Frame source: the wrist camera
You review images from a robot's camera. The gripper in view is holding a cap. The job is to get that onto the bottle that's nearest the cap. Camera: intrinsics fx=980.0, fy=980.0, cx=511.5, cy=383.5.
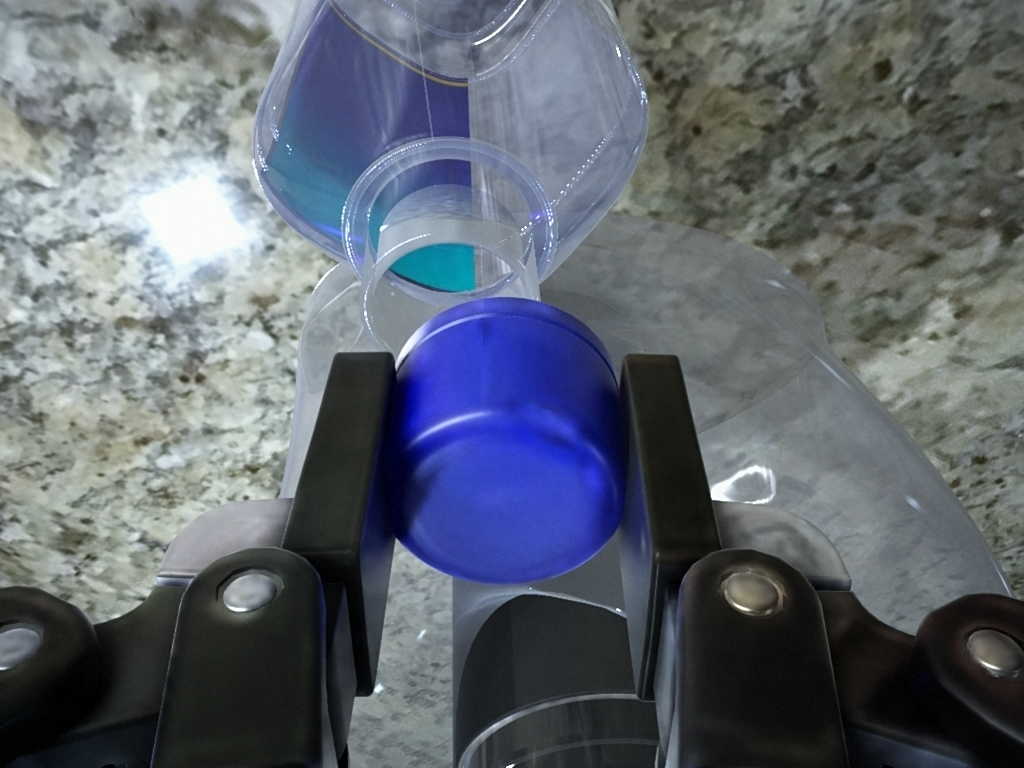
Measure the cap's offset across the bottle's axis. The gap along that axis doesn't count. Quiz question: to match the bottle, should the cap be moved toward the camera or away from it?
Toward it

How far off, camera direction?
7.2 mm too far from the camera.

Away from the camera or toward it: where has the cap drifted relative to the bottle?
Away from it

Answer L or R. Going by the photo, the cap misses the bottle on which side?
R

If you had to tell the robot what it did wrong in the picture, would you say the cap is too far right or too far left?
I'd say it's too far right.

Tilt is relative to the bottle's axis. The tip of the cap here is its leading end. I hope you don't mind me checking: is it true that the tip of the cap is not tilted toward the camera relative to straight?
Yes

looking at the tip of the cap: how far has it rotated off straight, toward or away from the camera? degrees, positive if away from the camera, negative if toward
+4°

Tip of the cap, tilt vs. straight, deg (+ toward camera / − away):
-4°

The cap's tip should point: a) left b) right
a

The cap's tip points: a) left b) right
b
